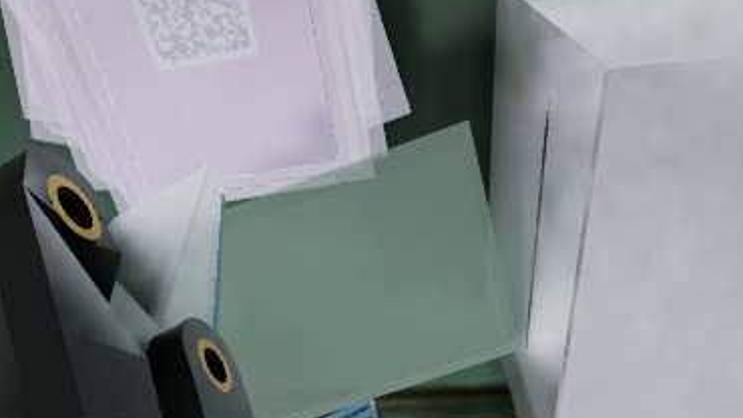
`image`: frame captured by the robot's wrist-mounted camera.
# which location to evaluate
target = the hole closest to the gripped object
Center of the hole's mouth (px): (535, 247)
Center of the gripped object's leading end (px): (497, 249)
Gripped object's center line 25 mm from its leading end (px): (395, 285)
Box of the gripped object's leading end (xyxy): [468, 119, 520, 349]
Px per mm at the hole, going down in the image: 4.5
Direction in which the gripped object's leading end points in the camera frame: [0.94, -0.33, -0.09]
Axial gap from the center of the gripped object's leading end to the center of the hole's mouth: 7.3 mm
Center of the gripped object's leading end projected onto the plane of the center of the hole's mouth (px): (529, 247)
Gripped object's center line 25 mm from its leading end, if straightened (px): (389, 257)
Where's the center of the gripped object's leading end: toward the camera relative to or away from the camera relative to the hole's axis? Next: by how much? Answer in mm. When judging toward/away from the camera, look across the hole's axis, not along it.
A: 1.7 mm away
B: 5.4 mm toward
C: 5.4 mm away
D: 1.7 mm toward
C
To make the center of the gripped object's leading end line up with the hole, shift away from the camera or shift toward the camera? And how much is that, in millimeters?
5.4 mm toward
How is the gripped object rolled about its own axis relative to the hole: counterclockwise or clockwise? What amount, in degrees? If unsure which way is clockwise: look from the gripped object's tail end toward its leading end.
1 deg counterclockwise
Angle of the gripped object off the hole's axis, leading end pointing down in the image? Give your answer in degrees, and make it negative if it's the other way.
-15
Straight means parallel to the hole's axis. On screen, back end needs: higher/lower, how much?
Higher, 15°
